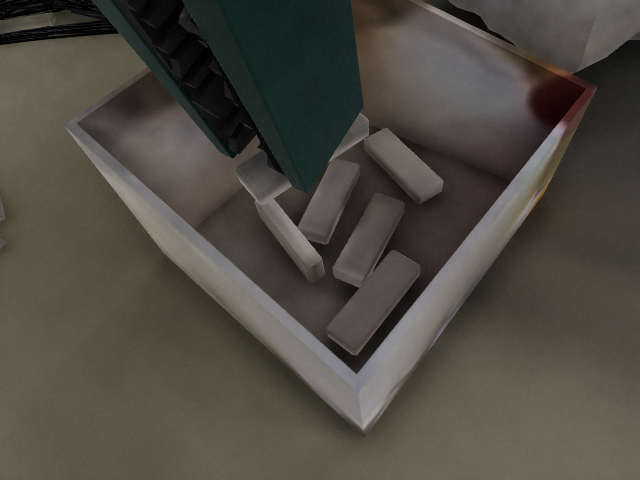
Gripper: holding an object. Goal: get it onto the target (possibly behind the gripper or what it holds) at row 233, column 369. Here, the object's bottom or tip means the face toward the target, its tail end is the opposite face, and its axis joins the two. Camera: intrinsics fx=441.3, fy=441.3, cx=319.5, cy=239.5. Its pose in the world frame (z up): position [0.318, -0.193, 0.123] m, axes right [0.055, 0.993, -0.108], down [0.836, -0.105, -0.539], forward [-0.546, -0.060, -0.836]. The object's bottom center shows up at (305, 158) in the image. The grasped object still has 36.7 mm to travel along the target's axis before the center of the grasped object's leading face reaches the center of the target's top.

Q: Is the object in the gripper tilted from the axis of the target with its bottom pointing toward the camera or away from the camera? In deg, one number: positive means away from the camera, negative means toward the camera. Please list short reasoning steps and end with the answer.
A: Bottom at (305, 158)
10 mm back along its center line: (298, 128)
If it were straight, that would be at (299, 127)
The difference has a component of 1.0 px toward the camera
At about 3.14 px/mm, that's 1.0 / 3.14 = 0.3 mm
Its tail end leans asin(0.3 / 10) = 2° that way, so its bottom points away from the camera
Answer: +2
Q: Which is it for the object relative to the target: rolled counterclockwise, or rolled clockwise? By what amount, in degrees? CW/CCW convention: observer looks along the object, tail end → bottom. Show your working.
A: Across its bottom, its midline runs from (250, 194) to (357, 124)
Matched to the target, that would run from (271, 209) to (335, 113)
So it's rolled about 25° clockwise
Answer: 25° clockwise
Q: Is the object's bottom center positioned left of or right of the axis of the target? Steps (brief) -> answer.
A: Bottom at (305, 158), target at (369, 233)
Gap along the axis ≈ 36.7 mm
Pushed straight on, it lands at (321, 240)
Its miss has a component of 48.6 px left
Scale that way ≈ 3.22 px/mm
Offset = 48.6 / 3.22 = 15.1 mm
Answer: left
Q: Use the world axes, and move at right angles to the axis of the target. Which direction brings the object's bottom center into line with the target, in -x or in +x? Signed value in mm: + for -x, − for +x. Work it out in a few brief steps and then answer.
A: Move right ≈ 15.1 mm, along [0.00, 1.00, 0.00]
Move away from the camera ≈ 0.6 mm, along [-1.00, 0.00, 0.00]
x: 15.1 × 0.0 + 0.6 × -1.0 = -0.6 mm
Answer: +0.6
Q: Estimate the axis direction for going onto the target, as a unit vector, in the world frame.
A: [0.00, 0.00, -1.00]
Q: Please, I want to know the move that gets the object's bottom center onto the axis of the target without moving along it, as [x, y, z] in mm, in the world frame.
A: [-0.6, 15.1, 0.0]
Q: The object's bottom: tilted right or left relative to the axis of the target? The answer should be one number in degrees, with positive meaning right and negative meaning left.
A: +1
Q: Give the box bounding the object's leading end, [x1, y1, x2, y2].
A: [239, 114, 371, 208]
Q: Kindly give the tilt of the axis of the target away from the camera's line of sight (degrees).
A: 33
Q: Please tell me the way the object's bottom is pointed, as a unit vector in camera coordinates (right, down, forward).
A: [0.13, 0.51, 0.85]
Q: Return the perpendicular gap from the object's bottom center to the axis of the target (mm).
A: 15.1
